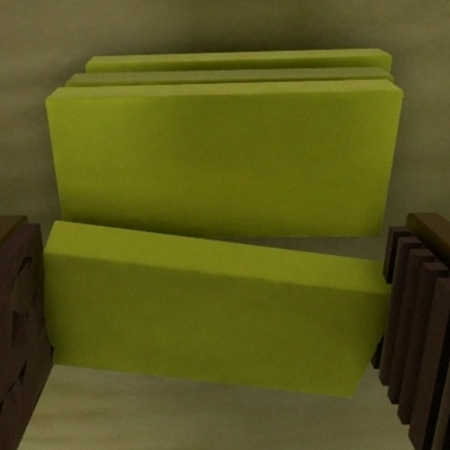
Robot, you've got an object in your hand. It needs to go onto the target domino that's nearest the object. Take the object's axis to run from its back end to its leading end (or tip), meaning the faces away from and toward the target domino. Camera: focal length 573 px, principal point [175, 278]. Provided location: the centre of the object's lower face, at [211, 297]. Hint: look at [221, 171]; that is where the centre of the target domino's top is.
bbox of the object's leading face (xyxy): [54, 219, 388, 362]
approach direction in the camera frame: [0.04, -0.50, 0.87]
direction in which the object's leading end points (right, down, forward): [0.03, -0.62, 0.78]
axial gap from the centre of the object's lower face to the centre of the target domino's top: 3.6 mm
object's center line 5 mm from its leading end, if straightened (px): [212, 316]
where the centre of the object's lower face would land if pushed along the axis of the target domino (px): [211, 284]
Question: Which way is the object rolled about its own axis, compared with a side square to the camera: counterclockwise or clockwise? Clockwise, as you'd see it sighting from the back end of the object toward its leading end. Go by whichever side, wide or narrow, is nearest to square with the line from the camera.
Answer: clockwise
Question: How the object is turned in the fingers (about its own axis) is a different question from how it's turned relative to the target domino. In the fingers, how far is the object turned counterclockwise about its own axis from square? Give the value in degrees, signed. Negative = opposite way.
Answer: -9
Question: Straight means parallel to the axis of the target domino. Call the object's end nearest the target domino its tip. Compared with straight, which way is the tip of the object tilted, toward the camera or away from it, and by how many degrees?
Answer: Toward the camera, 9°
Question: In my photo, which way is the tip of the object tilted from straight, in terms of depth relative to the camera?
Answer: Toward the camera
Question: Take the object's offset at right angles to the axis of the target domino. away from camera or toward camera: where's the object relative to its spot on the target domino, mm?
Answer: away from camera, 17.5 mm
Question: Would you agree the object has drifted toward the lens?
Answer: No
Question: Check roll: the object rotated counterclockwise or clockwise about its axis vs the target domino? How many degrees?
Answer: clockwise, 10°
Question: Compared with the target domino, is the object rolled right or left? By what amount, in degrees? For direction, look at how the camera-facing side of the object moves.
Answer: right, 10°
